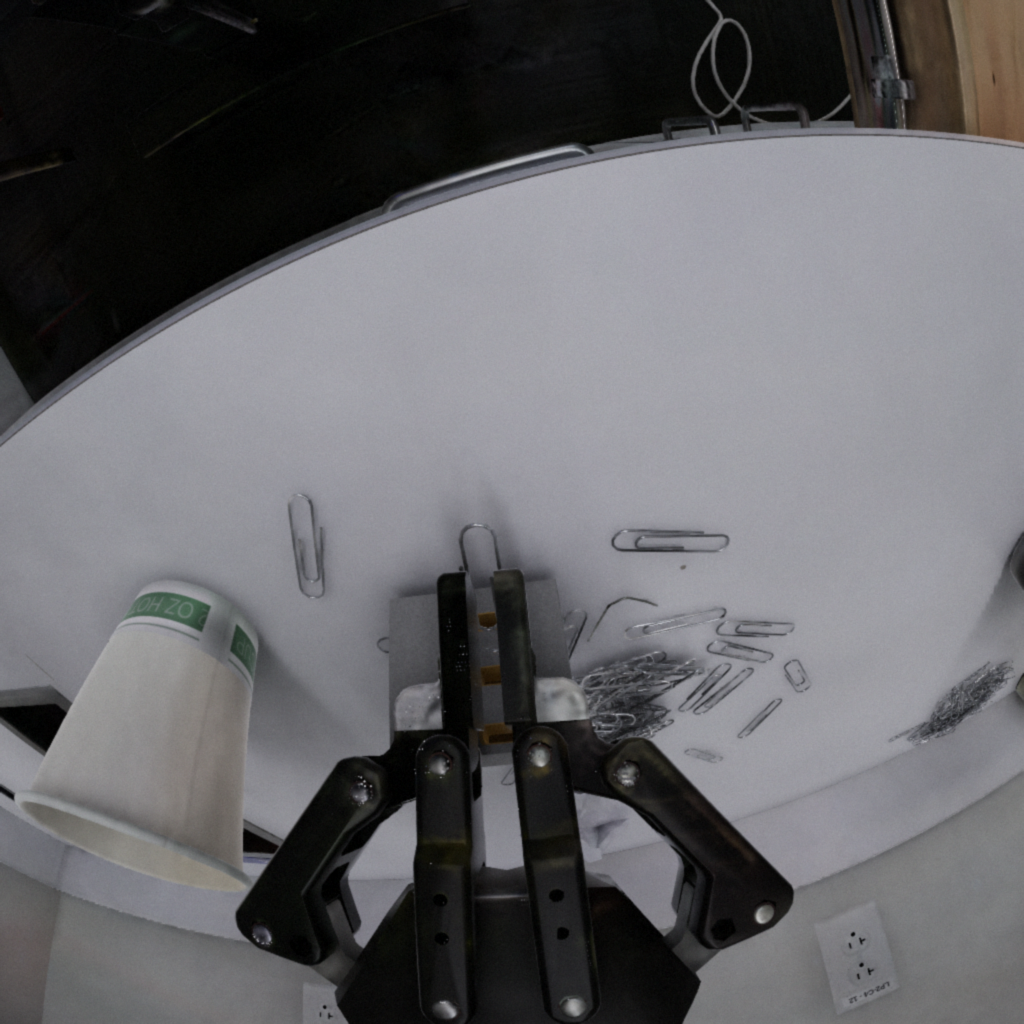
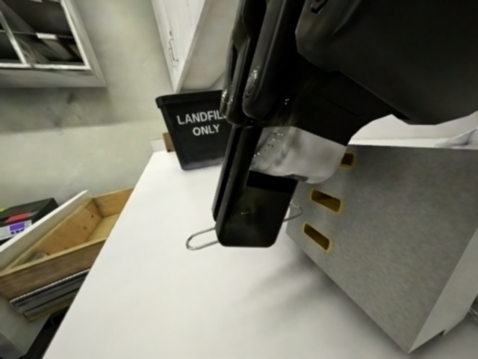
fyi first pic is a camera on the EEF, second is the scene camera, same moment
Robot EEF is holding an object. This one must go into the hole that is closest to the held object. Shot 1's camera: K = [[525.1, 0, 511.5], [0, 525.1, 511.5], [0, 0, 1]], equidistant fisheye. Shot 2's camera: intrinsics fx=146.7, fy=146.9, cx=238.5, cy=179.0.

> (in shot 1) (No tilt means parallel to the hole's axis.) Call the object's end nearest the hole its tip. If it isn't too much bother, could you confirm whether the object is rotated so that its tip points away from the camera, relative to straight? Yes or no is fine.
No
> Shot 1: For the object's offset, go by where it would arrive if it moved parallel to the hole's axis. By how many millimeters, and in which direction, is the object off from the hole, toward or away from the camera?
2.7 mm away from the camera
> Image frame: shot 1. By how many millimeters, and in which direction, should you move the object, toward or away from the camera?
2.7 mm toward the camera
